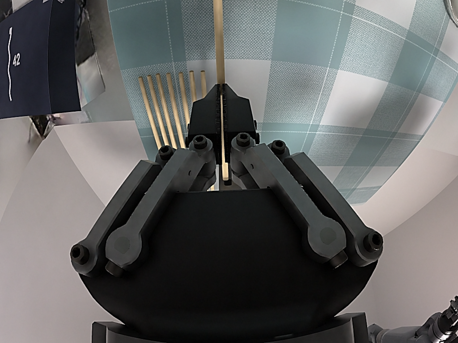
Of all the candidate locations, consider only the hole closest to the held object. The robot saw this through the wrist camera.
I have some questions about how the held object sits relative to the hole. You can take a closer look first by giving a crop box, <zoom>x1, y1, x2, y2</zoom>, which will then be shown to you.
<zoom>180, 120, 280, 220</zoom>
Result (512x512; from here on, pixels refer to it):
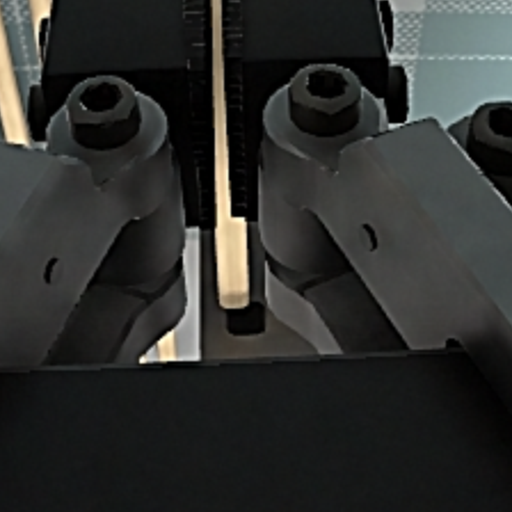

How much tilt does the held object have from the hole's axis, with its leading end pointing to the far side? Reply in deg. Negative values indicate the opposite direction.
-3.3

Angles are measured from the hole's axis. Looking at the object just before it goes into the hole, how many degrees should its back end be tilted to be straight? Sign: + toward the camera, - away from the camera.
+3.3°

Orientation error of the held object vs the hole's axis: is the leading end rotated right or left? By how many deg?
right, 1.2 degrees

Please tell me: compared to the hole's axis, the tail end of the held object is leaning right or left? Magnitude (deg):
left, 1.2 degrees

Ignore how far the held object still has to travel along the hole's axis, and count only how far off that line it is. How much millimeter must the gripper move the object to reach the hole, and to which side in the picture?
2.2 mm to the right

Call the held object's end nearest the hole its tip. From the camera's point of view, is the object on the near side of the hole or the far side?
The far side.

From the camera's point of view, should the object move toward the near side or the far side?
Toward the near side.
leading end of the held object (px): (234, 298)
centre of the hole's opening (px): (245, 317)
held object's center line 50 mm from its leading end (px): (224, 95)
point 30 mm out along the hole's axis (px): (245, 215)
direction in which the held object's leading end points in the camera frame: [0.02, 0.66, 0.75]
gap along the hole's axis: 1.8 mm
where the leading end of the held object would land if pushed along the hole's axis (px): (234, 304)
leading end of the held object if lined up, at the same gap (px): (245, 312)
